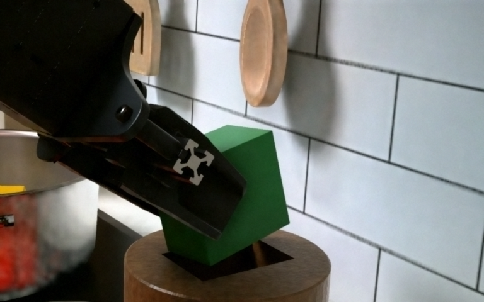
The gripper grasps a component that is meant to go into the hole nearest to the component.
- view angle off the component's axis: 67.2 deg
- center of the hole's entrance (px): (228, 256)
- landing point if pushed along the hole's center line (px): (228, 255)

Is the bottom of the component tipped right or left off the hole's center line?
right

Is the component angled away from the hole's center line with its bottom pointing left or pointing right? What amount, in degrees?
13.5 deg right

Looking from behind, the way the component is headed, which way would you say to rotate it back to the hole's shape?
Clockwise.

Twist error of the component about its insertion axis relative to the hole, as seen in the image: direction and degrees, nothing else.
counterclockwise 4.5°

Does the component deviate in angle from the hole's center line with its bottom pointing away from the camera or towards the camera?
away

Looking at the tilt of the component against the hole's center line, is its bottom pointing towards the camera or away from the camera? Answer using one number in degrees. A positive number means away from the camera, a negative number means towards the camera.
2.7
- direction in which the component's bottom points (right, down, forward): [0.19, 0.94, 0.29]

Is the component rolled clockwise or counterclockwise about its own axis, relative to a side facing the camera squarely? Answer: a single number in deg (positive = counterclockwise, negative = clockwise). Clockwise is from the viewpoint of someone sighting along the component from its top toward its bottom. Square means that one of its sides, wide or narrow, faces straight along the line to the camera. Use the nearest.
34.7
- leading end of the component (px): (229, 237)
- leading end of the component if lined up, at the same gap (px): (228, 237)
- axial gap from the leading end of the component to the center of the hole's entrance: 7.4 mm
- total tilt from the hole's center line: 13.7 deg
